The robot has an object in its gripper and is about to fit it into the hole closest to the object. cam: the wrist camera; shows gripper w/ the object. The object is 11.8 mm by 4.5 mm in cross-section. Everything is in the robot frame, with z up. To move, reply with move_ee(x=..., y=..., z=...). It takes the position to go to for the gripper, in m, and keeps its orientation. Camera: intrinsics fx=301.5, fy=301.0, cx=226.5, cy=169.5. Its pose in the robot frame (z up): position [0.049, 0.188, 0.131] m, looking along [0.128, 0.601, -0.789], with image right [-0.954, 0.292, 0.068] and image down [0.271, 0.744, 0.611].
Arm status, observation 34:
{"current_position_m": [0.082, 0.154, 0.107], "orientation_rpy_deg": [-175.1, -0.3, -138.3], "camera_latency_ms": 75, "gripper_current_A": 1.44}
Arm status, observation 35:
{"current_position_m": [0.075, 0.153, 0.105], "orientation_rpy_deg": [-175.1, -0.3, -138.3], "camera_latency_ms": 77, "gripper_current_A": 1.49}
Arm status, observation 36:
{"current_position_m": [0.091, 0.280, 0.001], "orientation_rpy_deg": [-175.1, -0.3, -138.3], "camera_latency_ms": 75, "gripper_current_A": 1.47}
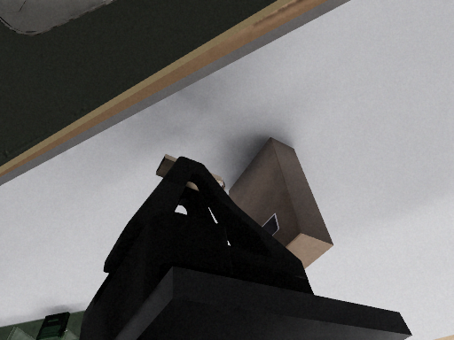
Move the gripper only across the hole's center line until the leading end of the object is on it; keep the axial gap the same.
move_ee(x=0.092, y=0.281, z=0.021)
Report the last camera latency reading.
75 ms
